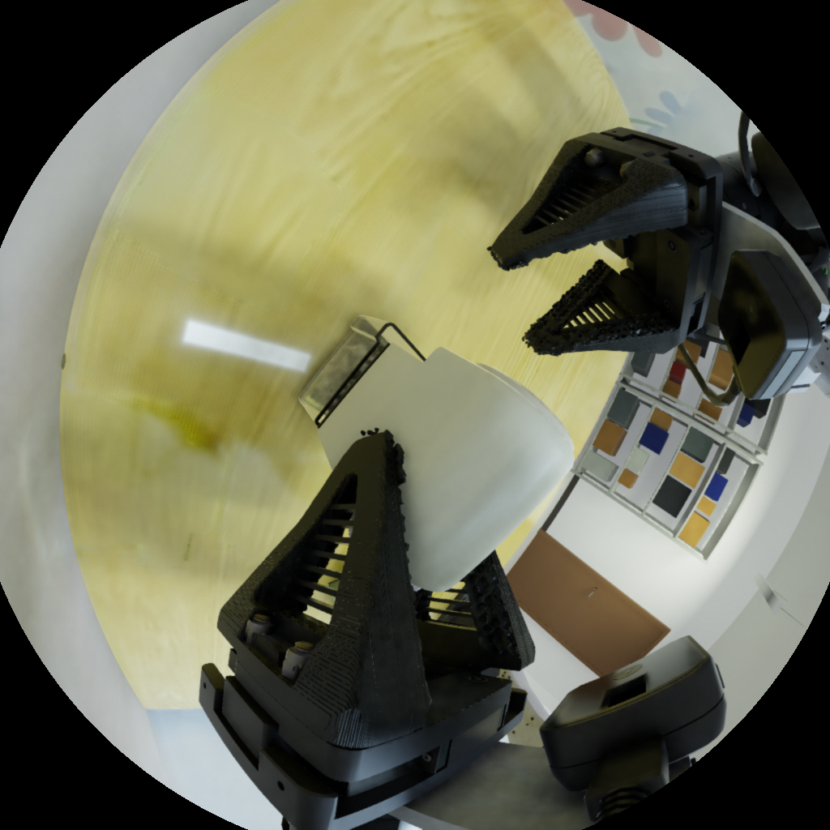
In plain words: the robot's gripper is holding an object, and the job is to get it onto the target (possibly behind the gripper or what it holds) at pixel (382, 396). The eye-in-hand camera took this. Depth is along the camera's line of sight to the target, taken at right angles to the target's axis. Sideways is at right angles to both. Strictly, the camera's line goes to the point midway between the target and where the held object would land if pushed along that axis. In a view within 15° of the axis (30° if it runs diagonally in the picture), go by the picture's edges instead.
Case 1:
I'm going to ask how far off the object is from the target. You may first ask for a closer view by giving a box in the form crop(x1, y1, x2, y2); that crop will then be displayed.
crop(220, 220, 620, 620)
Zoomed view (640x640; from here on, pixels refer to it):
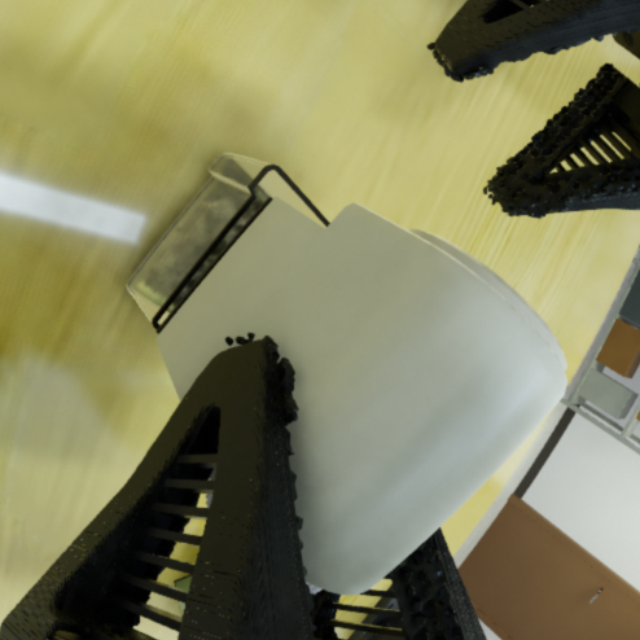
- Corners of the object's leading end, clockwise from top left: (272, 193), (372, 289), (271, 402), (153, 334)
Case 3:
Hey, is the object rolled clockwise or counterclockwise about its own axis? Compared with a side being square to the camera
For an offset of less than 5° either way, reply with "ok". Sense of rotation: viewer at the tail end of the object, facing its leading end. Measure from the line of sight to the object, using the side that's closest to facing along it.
Counterclockwise
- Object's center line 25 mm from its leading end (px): (310, 355)
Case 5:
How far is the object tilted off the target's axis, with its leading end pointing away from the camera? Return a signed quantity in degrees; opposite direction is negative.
6
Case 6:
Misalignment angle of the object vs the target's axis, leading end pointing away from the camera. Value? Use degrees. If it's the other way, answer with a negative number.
6
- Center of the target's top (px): (260, 282)
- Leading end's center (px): (271, 309)
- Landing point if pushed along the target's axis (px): (256, 297)
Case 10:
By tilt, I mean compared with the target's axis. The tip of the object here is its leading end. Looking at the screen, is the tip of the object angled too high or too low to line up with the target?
Too high
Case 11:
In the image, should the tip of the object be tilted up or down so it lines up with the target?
down
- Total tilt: 8°
